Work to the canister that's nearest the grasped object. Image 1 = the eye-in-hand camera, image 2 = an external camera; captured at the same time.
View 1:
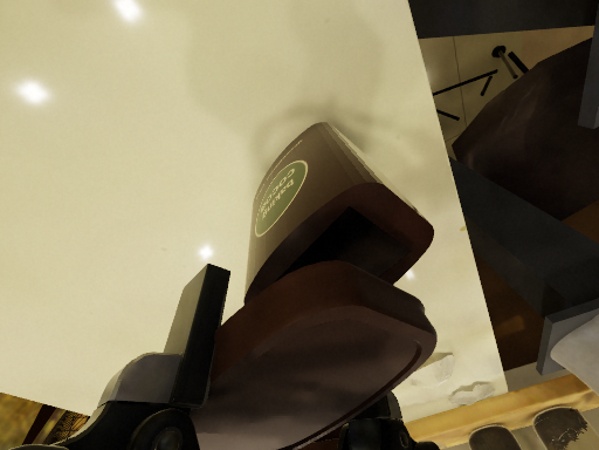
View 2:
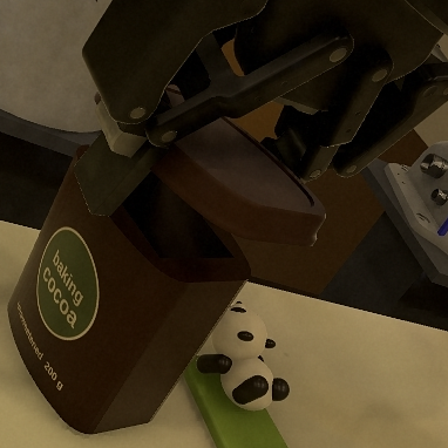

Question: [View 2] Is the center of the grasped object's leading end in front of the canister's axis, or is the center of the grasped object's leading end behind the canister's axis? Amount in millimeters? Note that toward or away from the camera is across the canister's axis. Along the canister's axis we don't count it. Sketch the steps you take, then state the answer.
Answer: View 2: leading end at [200, 166], canister at [162, 209]
View 1: leading end at [289, 367], canister at [333, 274]
Let g be the gap along the axis, d the offset away from view 2's camera, and s the offset to the right in view 2
s ≈ 5.2 mm
In view 2 it looks 21.5 mm out along the axis: 0.89 g + 0.46 d = 21.5
In view 1 it looks -25.2 mm across the axis (right is positive): 0.98 d - 0.2 s = -25.2
Solving: g = 36.9 mm, d = -24.7 mm
So: in front, 24.7 mm

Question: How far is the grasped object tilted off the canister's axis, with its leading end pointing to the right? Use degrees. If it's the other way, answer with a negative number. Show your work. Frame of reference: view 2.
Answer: Leading end at [200, 166]
10 mm back along its center line: [213, 144]
If it were straight, that would be at [213, 145]
The difference has a component of 0.1 px to the right
At about 2.66 px/mm, that's 0.1 / 2.66 = 0.0 mm
Its rear end leans asin(0.0 / 10) = 0° that way
So: 0

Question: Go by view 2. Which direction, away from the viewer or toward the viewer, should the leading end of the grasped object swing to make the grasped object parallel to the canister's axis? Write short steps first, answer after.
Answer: If it were straight, the grasped object would be seen about 67° from end-on
It's seen about 73° from end-on
Its rear end leans 73 - 67 = 6° away from the viewer, so its leading end points toward the viewer
So: away
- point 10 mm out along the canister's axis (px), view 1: [338, 290]
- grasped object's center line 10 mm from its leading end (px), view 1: [294, 397]
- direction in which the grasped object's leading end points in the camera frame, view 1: [-0.21, -0.56, 0.80]
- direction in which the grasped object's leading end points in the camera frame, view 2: [-0.47, 0.78, 0.42]
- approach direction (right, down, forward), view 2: [-0.45, 0.73, 0.51]
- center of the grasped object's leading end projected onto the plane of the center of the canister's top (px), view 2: [159, 239]
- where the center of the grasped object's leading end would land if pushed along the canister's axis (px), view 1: [283, 288]

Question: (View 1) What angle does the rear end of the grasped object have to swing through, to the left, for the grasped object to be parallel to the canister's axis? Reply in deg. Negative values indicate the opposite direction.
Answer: +6
